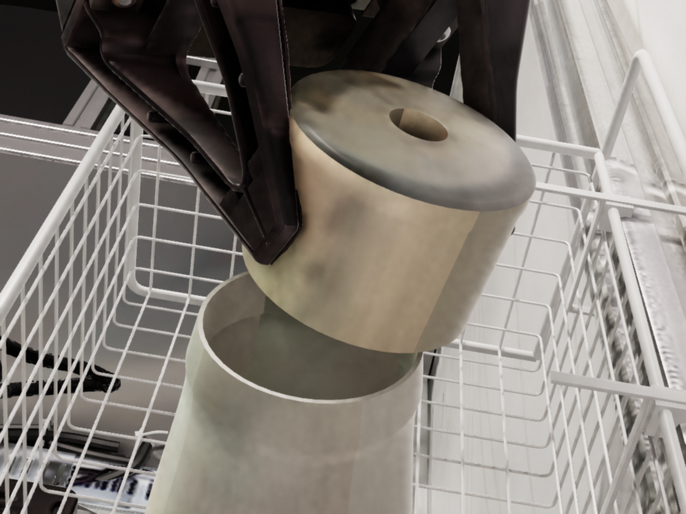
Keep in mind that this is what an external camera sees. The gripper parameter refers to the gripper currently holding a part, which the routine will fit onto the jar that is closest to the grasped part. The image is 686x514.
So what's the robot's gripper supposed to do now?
Tilt the part's top 9° to the left, pivoting on its bottom. Shift the part 7.0 mm to the left and 12.7 mm toward the viewer. Then push it straight on.
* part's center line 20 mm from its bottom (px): (389, 194)
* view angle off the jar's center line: 54°
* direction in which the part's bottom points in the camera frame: [-0.32, 0.80, 0.51]
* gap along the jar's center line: 6.5 mm
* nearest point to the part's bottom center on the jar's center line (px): (316, 301)
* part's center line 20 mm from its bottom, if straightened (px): (374, 191)
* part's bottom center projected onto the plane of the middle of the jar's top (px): (352, 299)
